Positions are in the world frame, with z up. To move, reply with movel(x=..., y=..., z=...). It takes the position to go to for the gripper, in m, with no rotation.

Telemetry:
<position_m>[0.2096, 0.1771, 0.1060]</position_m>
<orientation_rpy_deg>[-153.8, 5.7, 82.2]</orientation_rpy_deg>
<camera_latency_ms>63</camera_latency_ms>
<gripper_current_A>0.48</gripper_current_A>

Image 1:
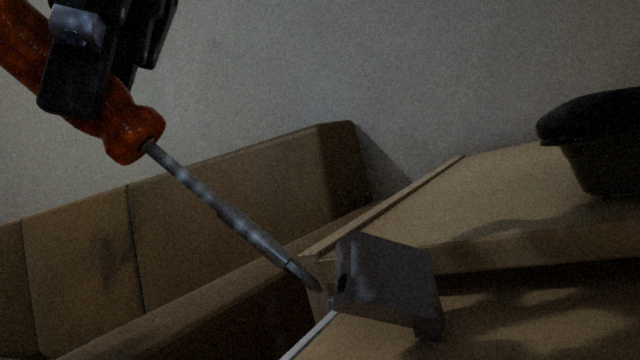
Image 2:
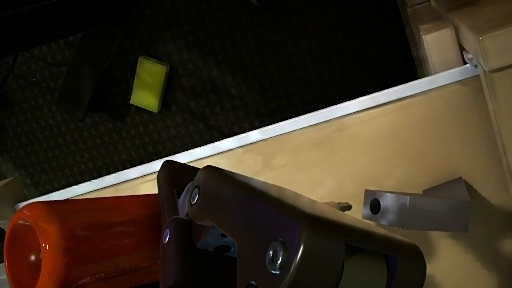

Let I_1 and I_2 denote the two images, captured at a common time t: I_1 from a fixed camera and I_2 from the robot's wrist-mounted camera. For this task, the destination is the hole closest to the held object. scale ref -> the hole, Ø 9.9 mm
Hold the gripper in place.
movel(x=0.2096, y=0.1771, z=0.1060)
